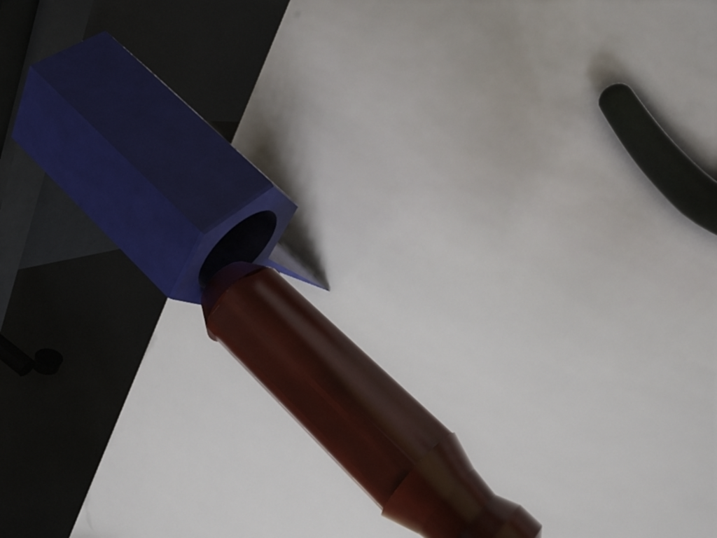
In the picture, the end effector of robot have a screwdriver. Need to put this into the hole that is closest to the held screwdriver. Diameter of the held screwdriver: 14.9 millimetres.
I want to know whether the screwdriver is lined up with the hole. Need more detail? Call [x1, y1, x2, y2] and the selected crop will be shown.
[0, 108, 430, 538]
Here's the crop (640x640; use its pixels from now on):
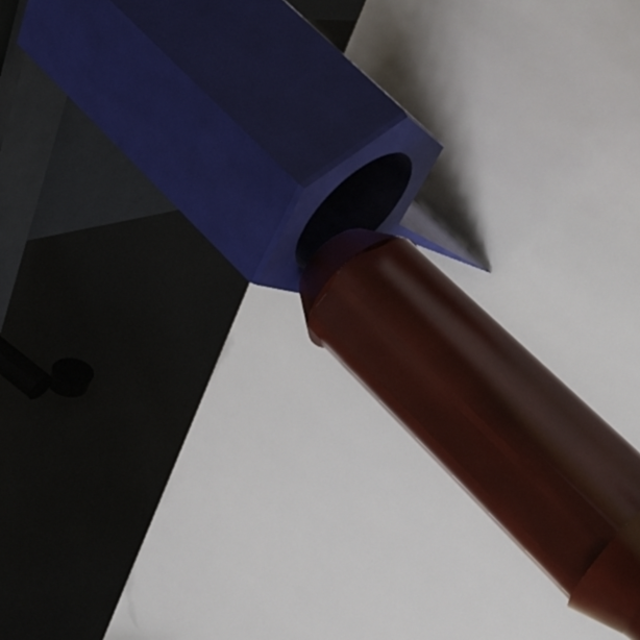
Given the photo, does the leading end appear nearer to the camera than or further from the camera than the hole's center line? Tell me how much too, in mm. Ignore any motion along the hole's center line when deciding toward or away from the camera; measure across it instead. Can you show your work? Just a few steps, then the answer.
Leading end at (331, 260), hole at (355, 212)
Gap along the axis ≈ 1.0 mm
Pushed straight in, it lands at (325, 254)
Its miss has a component of 8.9 px further from the camera
Scale that way ≈ 3.47 px/mm
Offset = 8.9 / 3.47 = 2.6 mm
Answer: further, 2.6 mm
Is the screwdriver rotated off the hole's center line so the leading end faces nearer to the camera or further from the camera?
further
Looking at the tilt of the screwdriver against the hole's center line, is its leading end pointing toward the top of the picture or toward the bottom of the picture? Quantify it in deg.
down, 1°
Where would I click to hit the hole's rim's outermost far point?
(373, 232)
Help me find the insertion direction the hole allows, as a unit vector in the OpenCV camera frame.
[-0.72, -0.66, 0.23]
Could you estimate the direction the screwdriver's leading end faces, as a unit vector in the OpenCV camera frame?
[-0.70, -0.59, 0.40]
